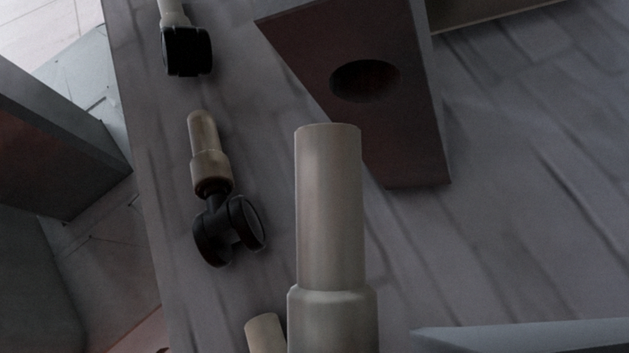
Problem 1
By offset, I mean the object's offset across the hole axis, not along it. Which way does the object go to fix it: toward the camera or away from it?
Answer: Away from the camera, 8 mm.
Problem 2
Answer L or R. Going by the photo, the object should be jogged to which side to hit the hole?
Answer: R
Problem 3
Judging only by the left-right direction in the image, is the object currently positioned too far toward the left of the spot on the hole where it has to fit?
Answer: Yes
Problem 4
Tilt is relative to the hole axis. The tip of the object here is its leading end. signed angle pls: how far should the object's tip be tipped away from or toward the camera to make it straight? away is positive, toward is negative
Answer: +15°
